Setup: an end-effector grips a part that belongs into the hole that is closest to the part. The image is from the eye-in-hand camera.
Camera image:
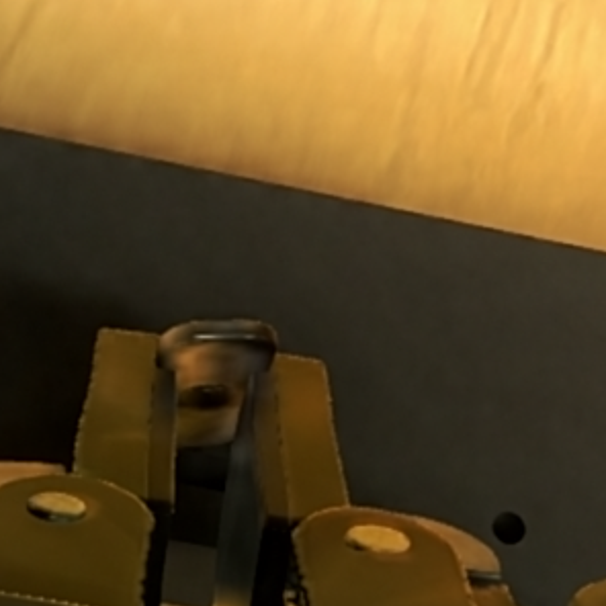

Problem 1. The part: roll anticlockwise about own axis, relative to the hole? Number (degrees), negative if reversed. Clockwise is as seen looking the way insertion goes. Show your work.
Across its leading end, its midline runs from [143, 440] to [233, 437]
Matched to the hole, that would run from [143, 430] to [233, 447]
So it's rolled about 13° anticlockwise
=> 13
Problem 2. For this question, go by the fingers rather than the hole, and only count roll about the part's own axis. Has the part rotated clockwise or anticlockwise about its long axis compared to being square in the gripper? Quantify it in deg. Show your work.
Across its leading end, its midline runs from [143, 440] to [233, 437]
Square in the fingers, that would run from [143, 432] to [233, 444]
So it's rolled about 10° anticlockwise
=> anticlockwise, 10 degrees
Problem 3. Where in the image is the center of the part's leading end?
[188, 438]
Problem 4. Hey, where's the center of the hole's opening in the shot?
[207, 471]
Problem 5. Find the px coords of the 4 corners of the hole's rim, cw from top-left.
[150, 443], [268, 465], [263, 498], [144, 476]
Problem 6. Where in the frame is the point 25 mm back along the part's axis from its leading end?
[223, 332]
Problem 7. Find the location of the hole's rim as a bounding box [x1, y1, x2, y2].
[144, 443, 268, 498]
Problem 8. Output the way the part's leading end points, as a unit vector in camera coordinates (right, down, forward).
[-0.19, 0.45, 0.87]
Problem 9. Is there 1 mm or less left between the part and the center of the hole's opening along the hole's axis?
no
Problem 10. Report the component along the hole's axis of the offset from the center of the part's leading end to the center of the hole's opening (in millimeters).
6.7 mm
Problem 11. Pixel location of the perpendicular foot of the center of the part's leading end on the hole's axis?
[216, 447]
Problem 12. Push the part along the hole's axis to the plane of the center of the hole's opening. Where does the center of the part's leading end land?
[179, 462]
